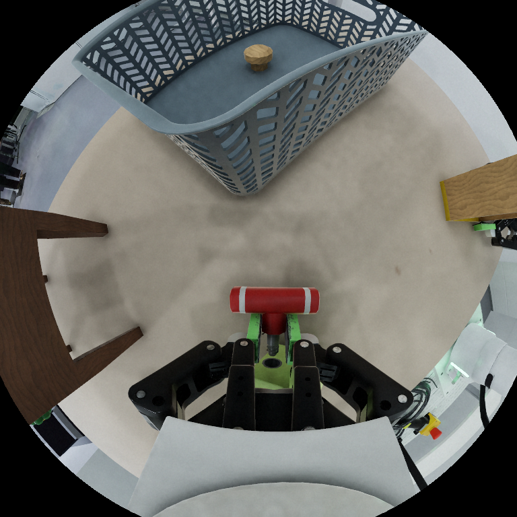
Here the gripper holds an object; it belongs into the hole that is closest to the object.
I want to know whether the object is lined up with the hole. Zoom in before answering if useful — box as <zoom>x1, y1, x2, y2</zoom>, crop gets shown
<zoom>220, 290, 320, 390</zoom>
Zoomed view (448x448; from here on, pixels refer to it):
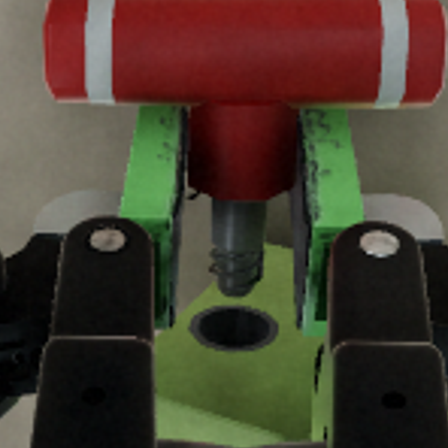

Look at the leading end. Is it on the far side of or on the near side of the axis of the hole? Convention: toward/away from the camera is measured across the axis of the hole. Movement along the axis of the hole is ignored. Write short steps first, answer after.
Leading end at (235, 291), hole at (234, 327)
Gap along the axis ≈ 9.2 mm
Pushed straight in, it lands at (232, 332)
Its miss has a component of 5.1 px to the near side
Scale that way ≈ 2.87 px/mm
Offset = 5.1 / 2.87 = 1.8 mm
Answer: near side
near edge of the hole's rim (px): (232, 347)
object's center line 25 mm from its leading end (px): (241, 168)
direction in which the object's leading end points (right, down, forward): [-0.01, 1.00, 0.06]
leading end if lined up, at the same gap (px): (236, 287)
